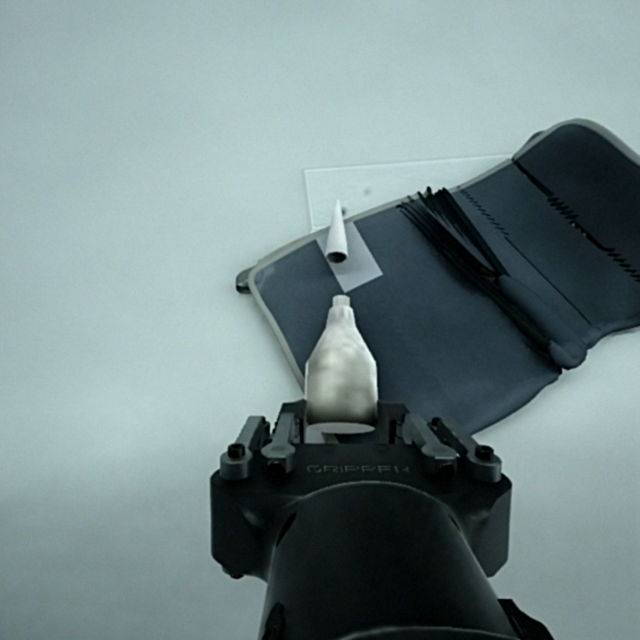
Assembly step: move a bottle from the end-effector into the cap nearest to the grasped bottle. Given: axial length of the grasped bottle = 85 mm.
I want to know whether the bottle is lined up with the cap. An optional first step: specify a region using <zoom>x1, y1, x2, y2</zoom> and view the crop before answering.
<zoom>260, 210, 420, 370</zoom>
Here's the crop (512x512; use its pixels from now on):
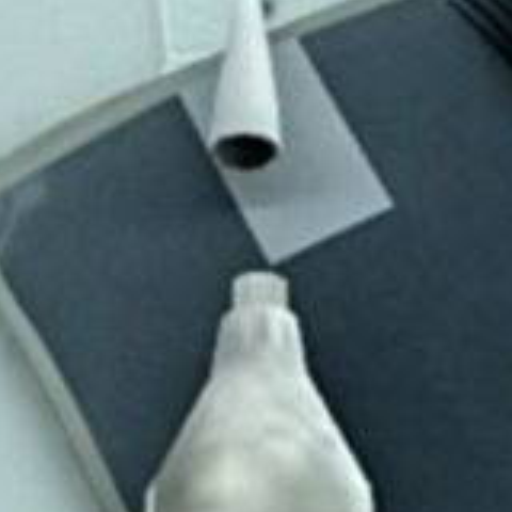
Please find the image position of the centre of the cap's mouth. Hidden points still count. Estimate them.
(245, 152)
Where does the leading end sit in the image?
(259, 285)
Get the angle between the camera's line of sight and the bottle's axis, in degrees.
61.4
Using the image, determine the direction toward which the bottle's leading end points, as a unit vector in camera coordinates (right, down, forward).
[0.03, -0.90, 0.43]
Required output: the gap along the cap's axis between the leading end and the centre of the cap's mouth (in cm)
3.31
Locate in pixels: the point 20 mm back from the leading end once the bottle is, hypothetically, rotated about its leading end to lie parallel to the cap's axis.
(258, 372)
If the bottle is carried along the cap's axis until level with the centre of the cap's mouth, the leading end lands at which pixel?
(261, 151)
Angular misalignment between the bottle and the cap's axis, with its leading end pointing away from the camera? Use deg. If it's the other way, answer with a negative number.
2.1
